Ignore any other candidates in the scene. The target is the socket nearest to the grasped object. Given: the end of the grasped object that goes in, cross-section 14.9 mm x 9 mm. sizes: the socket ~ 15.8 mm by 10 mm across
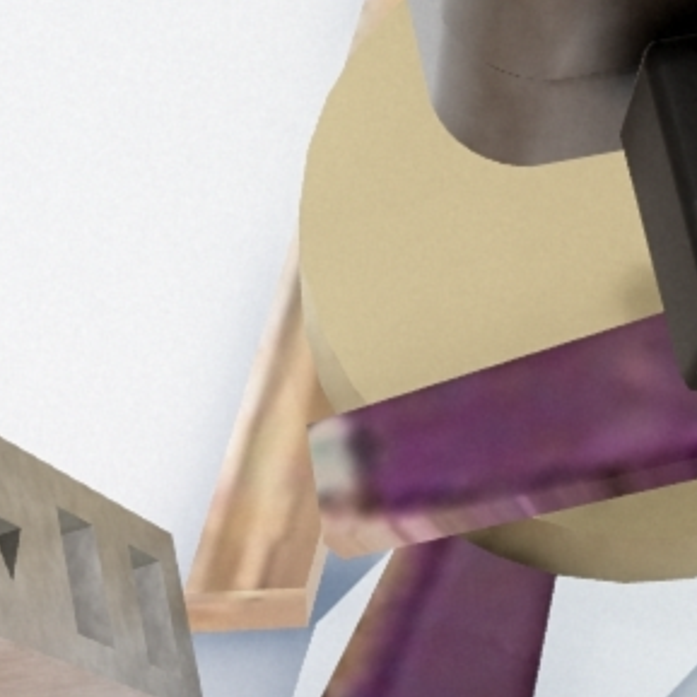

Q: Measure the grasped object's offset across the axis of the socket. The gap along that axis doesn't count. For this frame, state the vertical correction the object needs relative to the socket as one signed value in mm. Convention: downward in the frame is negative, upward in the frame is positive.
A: -1.1 mm
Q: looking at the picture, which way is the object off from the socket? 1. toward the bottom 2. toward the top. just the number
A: 2
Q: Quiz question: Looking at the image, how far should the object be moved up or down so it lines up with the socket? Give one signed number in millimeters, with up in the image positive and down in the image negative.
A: -1.1 mm
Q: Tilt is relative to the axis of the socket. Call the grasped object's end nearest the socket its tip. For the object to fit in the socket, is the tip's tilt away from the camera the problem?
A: No
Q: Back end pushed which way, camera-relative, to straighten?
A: Toward the camera.
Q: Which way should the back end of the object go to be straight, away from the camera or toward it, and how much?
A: Toward the camera, 5 degrees.
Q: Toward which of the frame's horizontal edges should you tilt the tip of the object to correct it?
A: Toward the bottom edge
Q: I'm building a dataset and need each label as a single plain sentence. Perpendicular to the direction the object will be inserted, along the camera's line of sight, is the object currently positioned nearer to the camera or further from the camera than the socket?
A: It is positioned nearer to the camera.
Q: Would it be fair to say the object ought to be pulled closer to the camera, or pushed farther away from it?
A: pushed
